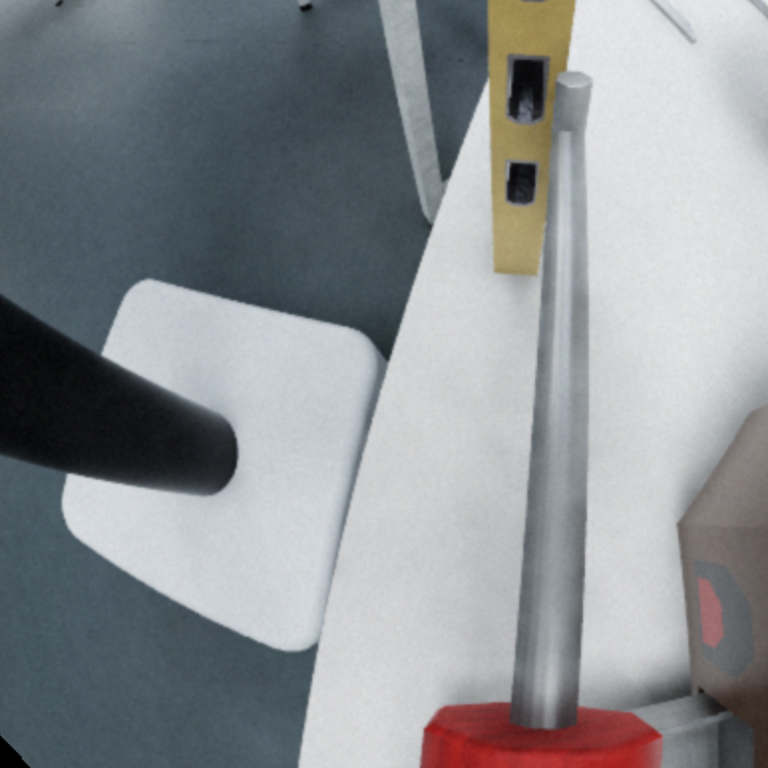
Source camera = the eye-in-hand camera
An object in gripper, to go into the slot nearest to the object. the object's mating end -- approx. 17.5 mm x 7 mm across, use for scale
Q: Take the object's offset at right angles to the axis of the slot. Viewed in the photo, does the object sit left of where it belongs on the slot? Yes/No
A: No
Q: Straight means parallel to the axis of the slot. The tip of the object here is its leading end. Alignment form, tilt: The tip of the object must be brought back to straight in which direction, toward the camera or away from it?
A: The tip must be brought back 12° toward the camera.
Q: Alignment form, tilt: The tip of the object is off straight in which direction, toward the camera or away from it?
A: The tip is off straight by 12° away from the camera.
